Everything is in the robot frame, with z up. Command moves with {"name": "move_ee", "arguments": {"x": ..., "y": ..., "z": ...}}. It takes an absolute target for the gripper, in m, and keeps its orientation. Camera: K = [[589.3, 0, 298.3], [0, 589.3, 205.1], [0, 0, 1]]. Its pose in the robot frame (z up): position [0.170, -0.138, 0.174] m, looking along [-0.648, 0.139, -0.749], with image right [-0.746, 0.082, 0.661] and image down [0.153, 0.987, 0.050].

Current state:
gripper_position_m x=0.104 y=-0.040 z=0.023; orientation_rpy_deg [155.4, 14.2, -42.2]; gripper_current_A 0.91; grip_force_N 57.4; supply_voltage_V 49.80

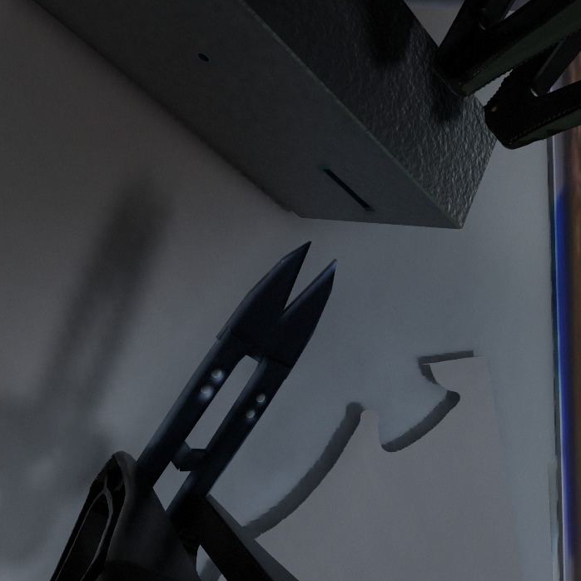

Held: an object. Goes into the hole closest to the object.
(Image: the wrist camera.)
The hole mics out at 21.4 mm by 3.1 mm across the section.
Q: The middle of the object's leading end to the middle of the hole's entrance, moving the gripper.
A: {"name": "move_ee", "arguments": {"x": 0.087, "y": -0.055, "z": 0.018}}
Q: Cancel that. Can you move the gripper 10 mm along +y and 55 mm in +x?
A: {"name": "move_ee", "arguments": {"x": 0.159, "y": -0.030, "z": 0.023}}
